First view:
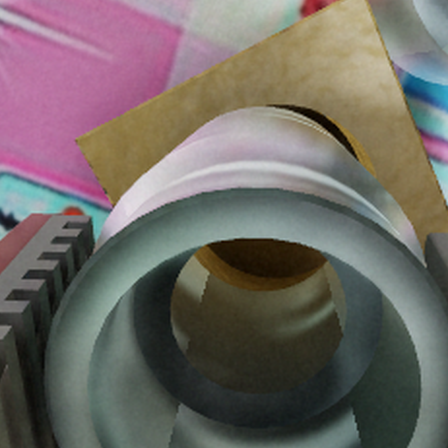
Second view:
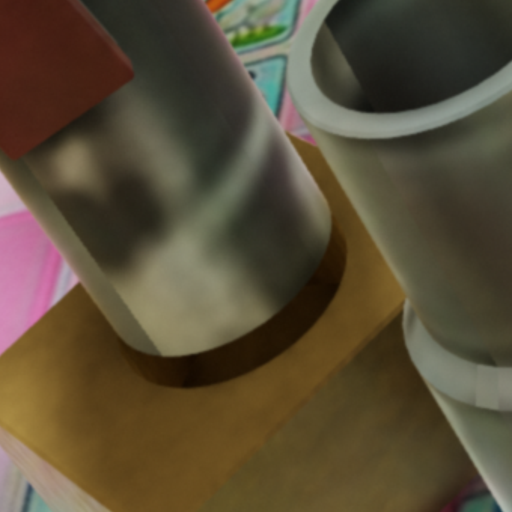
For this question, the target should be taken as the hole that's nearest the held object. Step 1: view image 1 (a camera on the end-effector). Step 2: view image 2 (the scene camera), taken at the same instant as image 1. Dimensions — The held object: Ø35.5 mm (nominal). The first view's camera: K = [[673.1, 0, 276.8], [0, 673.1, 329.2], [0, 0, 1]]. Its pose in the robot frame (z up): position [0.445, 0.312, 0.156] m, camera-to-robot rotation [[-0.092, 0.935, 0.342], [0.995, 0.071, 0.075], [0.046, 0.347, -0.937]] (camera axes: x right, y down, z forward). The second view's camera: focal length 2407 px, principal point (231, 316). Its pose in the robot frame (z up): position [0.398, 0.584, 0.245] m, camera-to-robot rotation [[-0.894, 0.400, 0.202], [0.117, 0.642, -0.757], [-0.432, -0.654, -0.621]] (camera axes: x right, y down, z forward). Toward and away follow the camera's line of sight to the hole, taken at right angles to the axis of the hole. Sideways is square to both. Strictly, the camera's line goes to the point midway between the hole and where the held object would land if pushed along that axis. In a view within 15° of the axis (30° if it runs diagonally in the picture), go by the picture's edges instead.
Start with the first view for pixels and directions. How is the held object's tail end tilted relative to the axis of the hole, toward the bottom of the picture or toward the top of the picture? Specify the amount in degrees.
1 deg down
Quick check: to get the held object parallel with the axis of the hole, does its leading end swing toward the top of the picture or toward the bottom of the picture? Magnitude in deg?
1 deg down
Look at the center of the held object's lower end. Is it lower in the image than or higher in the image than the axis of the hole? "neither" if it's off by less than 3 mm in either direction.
neither
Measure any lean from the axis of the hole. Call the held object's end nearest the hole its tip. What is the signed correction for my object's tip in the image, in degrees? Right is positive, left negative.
-2°
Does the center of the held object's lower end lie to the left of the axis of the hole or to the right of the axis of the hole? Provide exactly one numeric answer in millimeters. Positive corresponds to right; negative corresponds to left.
-3.4
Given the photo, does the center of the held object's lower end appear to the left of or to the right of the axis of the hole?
Left
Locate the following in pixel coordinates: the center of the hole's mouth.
(280, 210)
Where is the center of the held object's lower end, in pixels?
(262, 212)
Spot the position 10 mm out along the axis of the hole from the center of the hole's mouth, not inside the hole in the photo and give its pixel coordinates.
(283, 221)
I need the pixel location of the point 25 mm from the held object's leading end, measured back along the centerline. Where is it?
(261, 246)
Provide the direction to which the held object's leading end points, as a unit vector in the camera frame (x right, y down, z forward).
[-0.01, -0.36, 0.93]
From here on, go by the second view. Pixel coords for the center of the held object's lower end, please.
(219, 263)
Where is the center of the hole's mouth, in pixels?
(230, 289)
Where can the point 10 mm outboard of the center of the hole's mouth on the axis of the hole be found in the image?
(199, 242)
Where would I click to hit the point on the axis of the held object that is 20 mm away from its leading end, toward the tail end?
(154, 165)
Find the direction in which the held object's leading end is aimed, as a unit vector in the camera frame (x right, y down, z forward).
[0.45, 0.67, 0.59]
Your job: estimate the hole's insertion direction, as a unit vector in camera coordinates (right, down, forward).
[0.43, 0.65, 0.62]
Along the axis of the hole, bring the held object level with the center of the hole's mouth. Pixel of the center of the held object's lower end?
(227, 275)
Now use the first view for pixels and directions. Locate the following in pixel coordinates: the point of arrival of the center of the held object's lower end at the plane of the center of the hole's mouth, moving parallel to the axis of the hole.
(262, 209)
